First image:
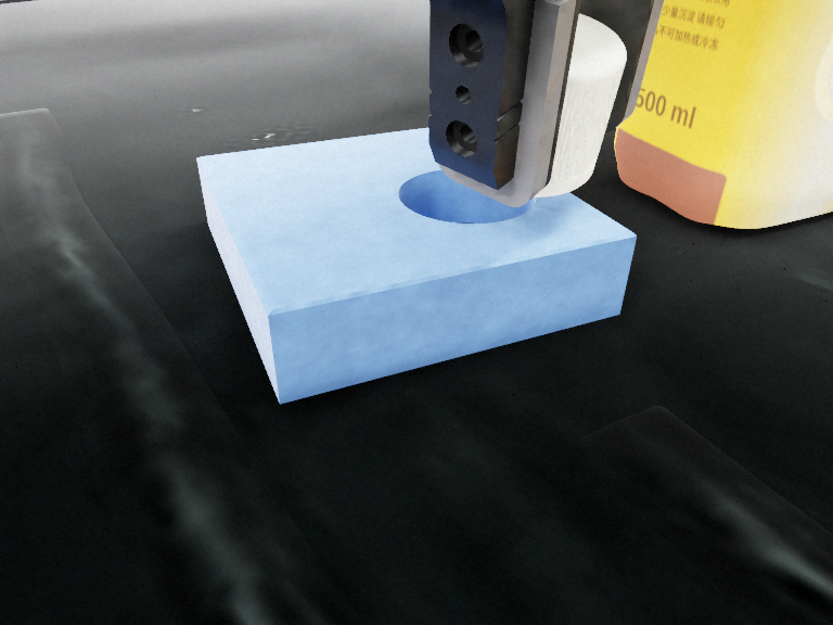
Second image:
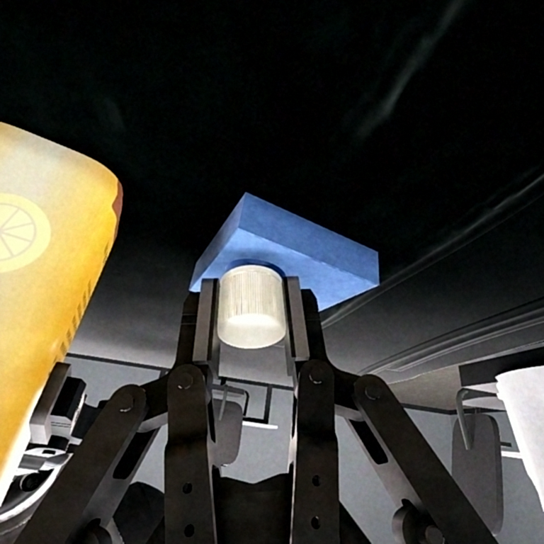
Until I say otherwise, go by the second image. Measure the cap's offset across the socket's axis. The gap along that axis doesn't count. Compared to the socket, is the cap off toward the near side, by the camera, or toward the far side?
Toward the near side, 14.6 mm.
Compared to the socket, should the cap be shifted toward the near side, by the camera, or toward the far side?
Toward the far side, 14.6 mm.
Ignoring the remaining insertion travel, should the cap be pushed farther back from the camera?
Yes.
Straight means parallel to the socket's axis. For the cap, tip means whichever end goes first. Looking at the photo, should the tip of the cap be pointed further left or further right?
It should be pointed further right.
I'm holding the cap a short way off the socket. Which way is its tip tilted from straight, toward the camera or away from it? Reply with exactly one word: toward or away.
away
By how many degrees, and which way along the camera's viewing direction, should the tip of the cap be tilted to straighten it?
12° toward the camera
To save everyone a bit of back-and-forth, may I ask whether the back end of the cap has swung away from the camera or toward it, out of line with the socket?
Toward
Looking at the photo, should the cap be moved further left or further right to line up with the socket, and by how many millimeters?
Further right, 1.2 mm
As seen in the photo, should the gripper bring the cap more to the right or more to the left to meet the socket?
It should bring it more to the right.
